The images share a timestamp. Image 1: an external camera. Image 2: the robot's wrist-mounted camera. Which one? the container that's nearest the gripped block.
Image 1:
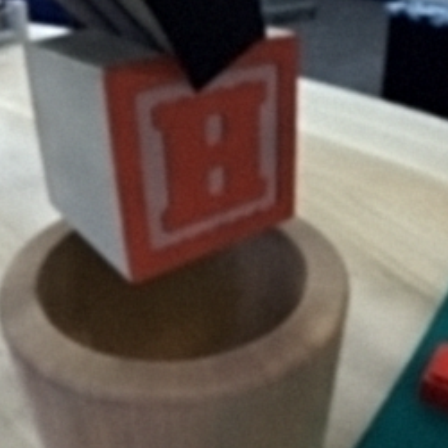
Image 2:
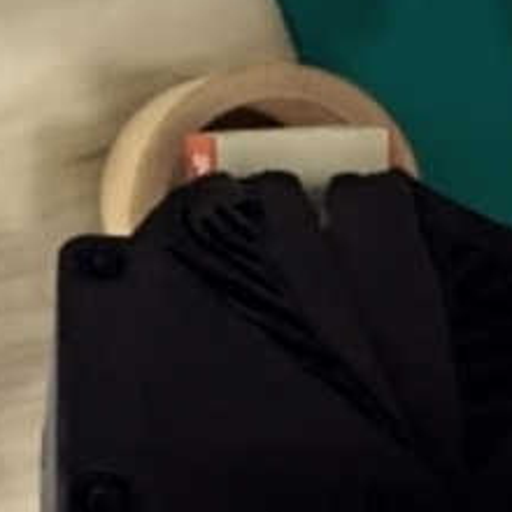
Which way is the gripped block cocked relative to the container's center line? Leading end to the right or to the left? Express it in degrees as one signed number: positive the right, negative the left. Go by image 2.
1

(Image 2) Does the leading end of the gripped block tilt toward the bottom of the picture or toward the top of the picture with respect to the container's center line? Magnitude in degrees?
1° up

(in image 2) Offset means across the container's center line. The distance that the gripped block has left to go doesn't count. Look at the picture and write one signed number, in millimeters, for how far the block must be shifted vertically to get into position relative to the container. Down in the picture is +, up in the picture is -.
+1.7 mm

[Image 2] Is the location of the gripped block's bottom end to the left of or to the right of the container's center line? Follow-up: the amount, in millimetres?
3.8 mm left

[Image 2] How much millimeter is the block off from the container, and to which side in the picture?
3.8 mm to the left

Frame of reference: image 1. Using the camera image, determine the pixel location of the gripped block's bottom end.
(166, 210)

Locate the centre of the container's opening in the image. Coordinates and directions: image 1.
(171, 265)

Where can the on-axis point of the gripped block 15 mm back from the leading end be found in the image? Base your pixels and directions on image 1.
(158, 123)

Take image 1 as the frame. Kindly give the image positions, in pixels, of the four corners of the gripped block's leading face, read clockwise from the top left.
(50, 206), (189, 159), (295, 217), (132, 286)

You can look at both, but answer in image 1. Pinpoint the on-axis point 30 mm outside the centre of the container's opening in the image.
(161, 87)

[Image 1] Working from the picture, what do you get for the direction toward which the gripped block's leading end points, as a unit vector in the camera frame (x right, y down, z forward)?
[0.02, 0.83, 0.56]

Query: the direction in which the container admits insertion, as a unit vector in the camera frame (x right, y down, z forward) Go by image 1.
[-0.01, 0.83, 0.56]

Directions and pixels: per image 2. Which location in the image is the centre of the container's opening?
(279, 213)

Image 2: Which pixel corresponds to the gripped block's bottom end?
(269, 206)

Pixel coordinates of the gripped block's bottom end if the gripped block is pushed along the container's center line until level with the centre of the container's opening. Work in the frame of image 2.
(259, 204)

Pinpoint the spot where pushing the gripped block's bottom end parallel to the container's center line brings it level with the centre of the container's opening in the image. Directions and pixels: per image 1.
(168, 252)

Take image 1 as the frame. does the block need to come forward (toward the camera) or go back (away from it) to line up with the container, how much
forward, 4.2 mm

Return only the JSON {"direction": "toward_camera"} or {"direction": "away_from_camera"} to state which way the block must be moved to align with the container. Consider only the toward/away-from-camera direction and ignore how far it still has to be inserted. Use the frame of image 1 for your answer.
{"direction": "toward_camera"}
